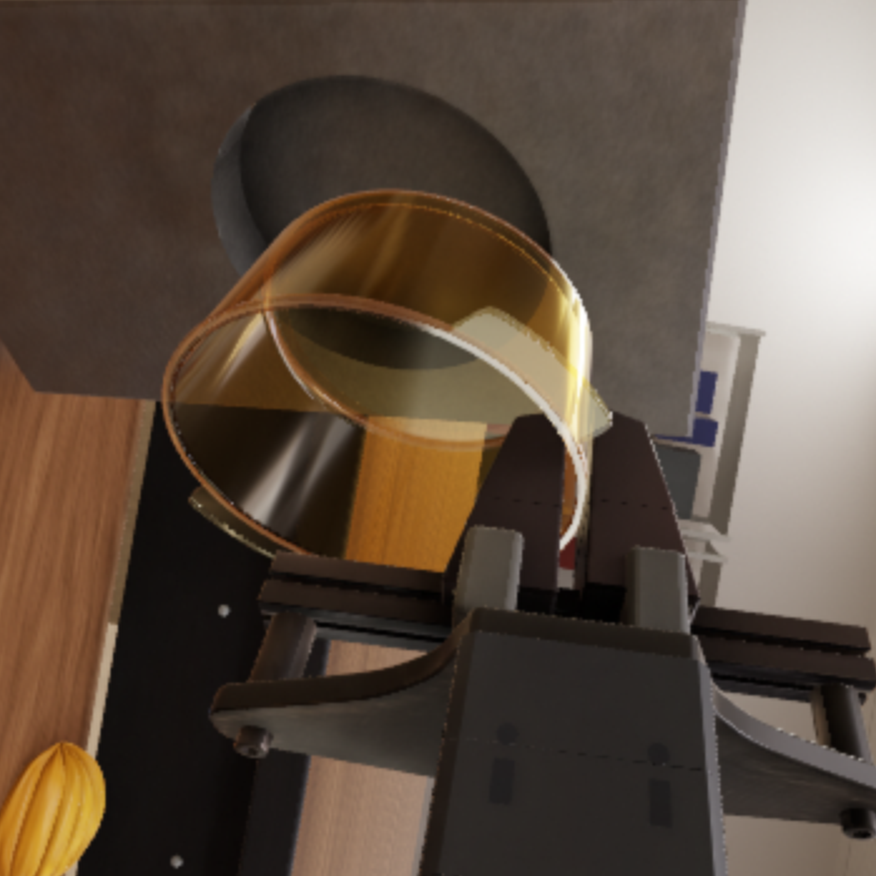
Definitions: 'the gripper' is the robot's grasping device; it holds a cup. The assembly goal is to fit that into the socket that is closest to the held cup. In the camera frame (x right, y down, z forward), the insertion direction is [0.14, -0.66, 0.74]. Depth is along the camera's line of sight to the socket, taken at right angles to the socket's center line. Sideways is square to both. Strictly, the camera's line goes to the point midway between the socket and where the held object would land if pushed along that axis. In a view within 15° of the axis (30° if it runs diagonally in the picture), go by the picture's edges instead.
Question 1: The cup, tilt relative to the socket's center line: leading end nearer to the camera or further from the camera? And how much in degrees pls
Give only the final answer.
1.4° nearer
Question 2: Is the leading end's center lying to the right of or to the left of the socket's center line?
Right
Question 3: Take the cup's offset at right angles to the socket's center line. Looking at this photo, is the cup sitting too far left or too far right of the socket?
It's sitting too far right.
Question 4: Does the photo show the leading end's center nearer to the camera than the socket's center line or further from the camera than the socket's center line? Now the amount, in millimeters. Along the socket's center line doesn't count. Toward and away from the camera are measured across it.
0.4 mm further
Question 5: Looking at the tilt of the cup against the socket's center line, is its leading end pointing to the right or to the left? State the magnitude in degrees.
1.0° right
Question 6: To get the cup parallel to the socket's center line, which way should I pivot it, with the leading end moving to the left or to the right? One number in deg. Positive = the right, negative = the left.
-1.0
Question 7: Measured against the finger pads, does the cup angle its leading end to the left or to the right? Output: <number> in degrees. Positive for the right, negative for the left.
3.9
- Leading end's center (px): (426, 333)
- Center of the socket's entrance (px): (380, 243)
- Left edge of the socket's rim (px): (213, 170)
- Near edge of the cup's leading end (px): (486, 209)
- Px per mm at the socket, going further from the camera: 3.1
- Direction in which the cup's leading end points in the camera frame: [0.17, -0.66, 0.73]
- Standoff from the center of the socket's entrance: 23.6 mm
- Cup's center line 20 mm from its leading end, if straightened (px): (404, 394)
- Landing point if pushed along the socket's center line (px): (447, 274)
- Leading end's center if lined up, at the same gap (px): (351, 301)
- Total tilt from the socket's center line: 1.8°
